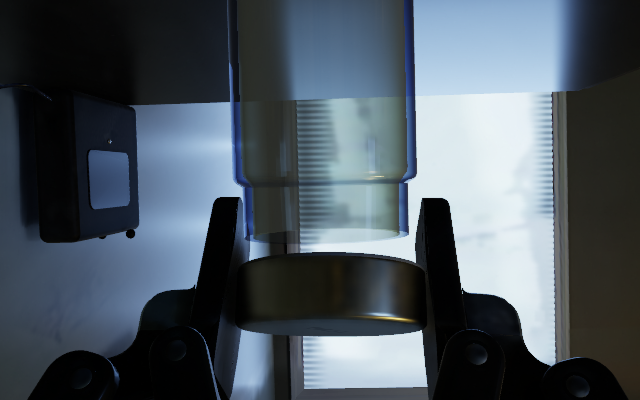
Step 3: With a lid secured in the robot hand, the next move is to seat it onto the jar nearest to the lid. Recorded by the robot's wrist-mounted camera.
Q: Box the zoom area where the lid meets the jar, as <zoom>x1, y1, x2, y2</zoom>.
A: <zoom>160, 90, 470, 400</zoom>
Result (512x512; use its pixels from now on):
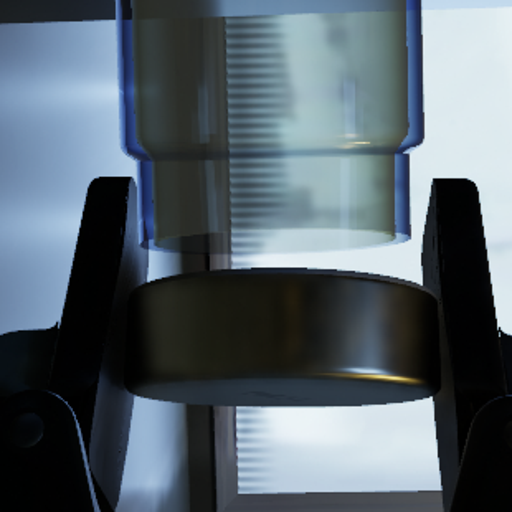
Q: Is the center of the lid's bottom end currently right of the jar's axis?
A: yes
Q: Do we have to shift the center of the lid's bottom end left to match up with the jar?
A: yes
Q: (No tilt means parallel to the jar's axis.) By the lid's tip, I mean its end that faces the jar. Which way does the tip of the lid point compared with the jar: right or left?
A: Right
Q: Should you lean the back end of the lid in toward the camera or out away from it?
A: away
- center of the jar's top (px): (272, 157)
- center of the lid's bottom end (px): (282, 299)
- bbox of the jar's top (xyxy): [128, 153, 420, 161]
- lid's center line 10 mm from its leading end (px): (282, 368)
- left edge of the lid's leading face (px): (129, 298)
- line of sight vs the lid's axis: 79°
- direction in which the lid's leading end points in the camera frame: [0.01, -0.95, 0.30]
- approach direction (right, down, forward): [-0.03, -1.00, -0.03]
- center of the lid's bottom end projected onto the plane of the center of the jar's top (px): (278, 157)
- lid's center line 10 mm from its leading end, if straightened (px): (284, 367)
